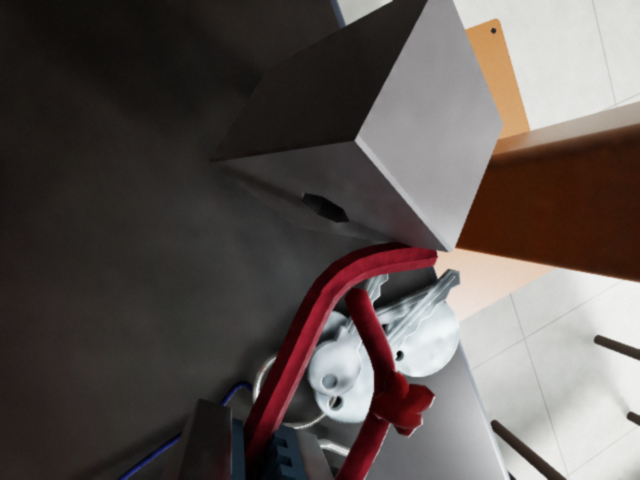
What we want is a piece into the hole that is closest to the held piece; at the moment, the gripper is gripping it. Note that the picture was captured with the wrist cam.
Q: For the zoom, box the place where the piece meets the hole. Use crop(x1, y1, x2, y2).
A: crop(160, 80, 530, 450)
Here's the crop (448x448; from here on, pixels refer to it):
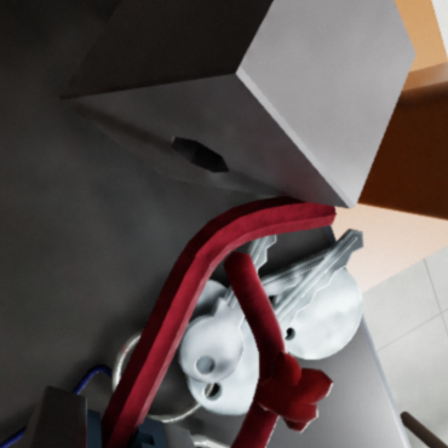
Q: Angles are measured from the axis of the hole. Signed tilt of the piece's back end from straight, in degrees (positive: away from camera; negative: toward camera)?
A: +5°
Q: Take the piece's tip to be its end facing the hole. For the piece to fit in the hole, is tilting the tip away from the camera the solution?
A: Yes
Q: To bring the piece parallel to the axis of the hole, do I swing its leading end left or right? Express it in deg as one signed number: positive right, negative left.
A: 1
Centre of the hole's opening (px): (199, 155)
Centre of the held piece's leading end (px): (205, 241)
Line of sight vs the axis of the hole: 72°
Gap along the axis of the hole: 11.7 mm
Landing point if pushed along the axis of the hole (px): (238, 173)
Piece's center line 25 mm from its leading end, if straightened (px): (122, 412)
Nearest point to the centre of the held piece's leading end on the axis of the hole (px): (164, 222)
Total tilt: 5°
